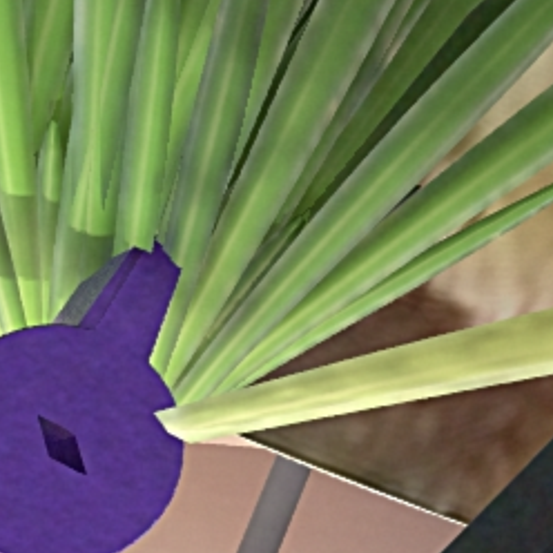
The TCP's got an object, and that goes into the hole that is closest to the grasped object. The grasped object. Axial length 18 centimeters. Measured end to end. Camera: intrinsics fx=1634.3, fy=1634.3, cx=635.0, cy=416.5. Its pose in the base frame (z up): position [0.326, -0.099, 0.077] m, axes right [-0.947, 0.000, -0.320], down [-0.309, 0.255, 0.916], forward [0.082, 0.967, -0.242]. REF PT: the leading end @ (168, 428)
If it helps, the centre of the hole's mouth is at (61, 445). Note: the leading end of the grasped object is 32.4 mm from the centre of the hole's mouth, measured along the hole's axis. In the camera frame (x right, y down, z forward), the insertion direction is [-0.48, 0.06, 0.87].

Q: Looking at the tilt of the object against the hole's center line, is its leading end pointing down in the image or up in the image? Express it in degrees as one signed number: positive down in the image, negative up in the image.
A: 1

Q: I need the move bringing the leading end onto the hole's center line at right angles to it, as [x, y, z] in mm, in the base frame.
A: [2.5, -1.5, 1.2]

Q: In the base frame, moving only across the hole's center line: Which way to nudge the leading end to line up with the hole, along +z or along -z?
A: +z

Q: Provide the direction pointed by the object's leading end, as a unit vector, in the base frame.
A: [0.63, 0.77, 0.09]

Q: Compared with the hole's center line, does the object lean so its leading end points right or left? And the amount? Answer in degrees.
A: 10 degrees left

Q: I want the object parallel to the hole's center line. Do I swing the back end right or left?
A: Left

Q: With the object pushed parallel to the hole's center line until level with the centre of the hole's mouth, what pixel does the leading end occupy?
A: (93, 446)

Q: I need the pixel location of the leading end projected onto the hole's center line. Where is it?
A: (130, 427)
